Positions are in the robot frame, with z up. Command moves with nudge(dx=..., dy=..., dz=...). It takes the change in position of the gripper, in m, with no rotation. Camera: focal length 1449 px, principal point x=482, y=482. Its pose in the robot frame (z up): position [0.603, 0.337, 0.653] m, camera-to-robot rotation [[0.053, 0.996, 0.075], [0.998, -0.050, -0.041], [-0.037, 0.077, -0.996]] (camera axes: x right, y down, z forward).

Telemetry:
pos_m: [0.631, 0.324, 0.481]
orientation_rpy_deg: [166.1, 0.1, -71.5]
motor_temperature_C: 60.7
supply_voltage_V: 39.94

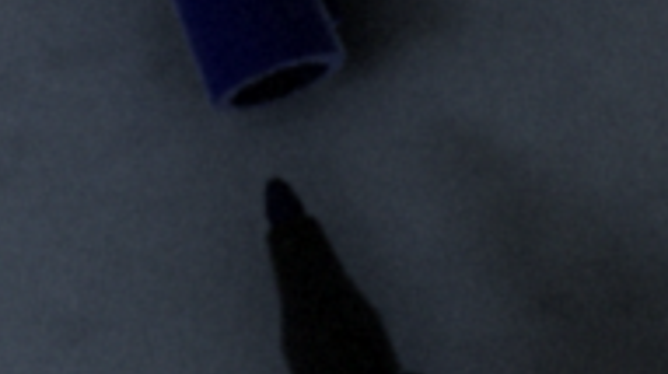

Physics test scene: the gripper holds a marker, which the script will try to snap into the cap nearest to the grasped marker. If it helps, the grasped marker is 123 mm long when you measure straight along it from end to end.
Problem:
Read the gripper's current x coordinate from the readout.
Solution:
0.631 m

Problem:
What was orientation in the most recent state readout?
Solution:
[166.1, 0.1, -71.5]
